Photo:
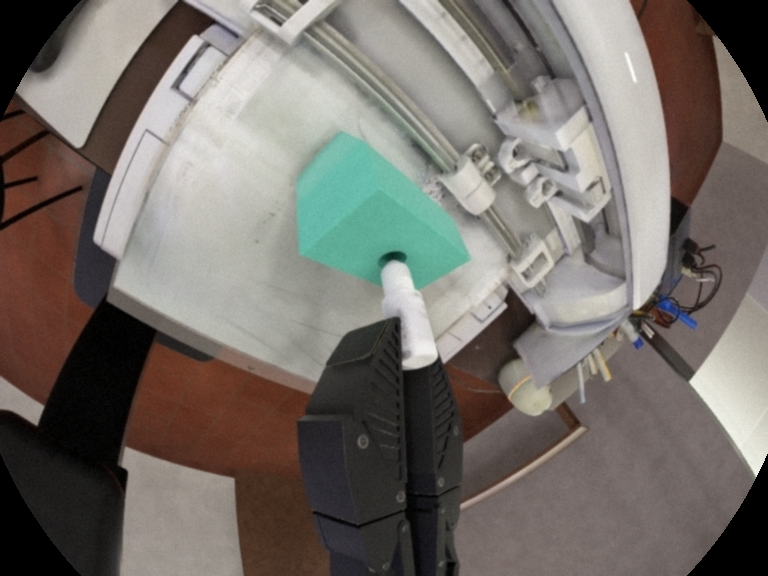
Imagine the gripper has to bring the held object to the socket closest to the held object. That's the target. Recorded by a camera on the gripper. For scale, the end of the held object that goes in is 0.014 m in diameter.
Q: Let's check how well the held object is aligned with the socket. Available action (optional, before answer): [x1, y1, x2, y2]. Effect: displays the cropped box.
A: [310, 230, 450, 370]
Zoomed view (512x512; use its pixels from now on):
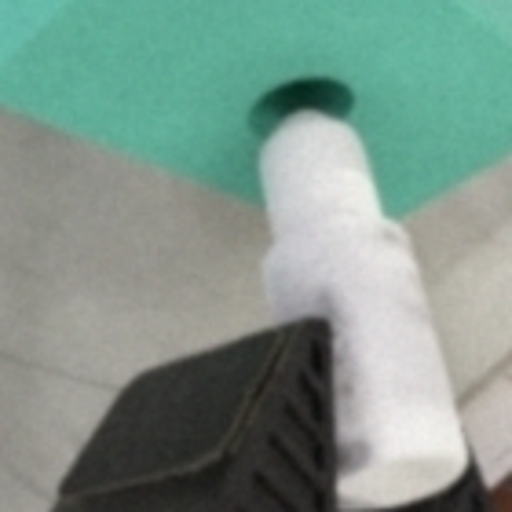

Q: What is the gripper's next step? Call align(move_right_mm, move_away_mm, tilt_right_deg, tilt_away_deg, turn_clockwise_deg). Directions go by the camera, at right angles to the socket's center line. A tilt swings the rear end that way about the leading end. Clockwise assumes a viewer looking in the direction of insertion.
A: align(0.3, -0.2, 2, 6, 0)
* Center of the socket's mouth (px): (301, 111)
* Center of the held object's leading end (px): (302, 124)
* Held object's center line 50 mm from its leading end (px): (386, 469)
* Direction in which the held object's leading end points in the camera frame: [-0.17, -0.81, 0.55]
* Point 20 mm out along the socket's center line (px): (337, 238)
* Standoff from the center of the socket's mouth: 1.9 mm
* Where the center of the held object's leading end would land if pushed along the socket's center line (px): (299, 112)
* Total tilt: 6.0°
